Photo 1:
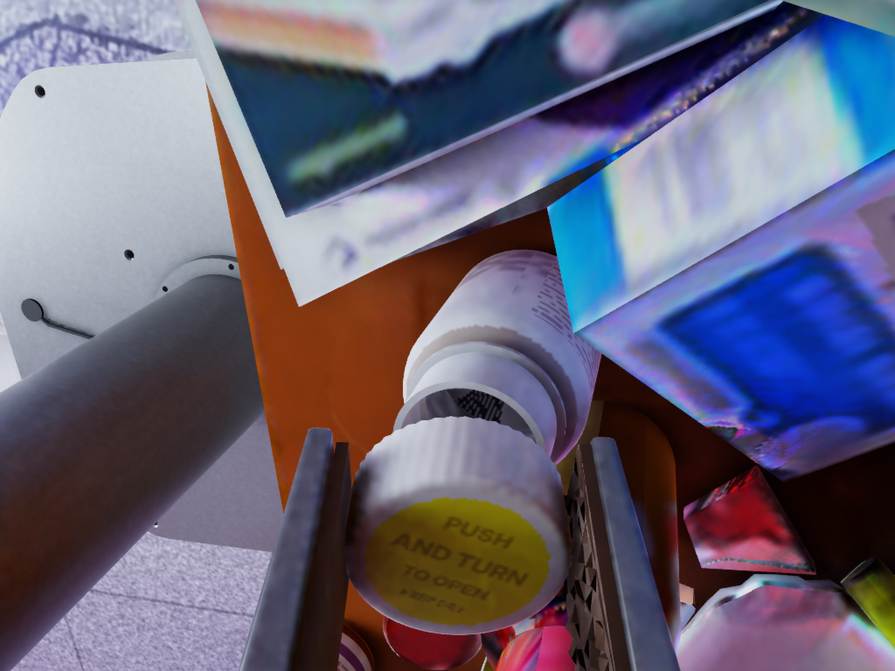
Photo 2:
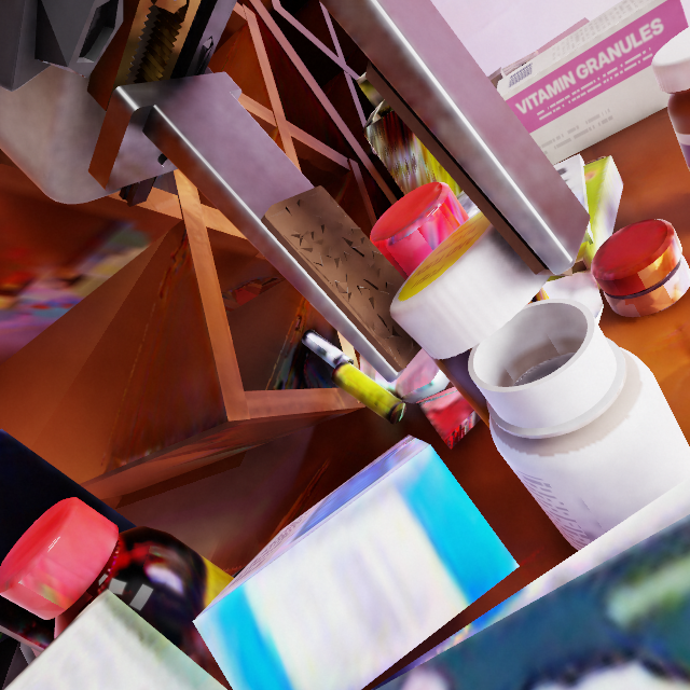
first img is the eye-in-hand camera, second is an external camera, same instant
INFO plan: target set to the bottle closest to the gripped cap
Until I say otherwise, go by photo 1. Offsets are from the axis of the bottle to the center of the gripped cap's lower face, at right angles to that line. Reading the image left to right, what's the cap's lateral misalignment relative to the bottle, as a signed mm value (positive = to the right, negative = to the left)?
+1.9 mm

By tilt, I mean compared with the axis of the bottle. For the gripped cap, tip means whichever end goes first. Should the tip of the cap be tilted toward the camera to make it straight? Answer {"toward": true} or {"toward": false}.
{"toward": false}

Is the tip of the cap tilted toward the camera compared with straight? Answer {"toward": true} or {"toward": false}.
{"toward": true}

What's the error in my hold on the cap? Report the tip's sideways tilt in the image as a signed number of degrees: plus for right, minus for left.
-16°

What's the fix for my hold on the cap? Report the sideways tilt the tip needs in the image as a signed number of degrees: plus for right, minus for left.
16°

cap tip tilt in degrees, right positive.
-16
